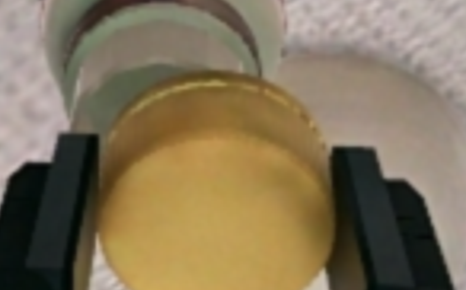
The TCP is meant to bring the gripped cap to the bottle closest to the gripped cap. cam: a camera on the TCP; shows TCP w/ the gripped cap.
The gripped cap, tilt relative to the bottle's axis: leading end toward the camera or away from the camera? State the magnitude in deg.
0 degrees

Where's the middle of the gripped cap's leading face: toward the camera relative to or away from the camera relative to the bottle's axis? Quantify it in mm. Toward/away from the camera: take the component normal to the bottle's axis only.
0 mm

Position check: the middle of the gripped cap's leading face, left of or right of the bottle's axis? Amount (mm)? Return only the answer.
Right, 10 mm
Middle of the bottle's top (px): (161, 136)
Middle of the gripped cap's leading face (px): (215, 165)
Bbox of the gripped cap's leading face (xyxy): [103, 69, 328, 252]
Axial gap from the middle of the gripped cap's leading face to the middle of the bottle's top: 8 mm
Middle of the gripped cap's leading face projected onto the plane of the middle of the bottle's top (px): (213, 136)
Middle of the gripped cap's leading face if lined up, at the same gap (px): (160, 166)
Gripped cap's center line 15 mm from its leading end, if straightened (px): (218, 222)
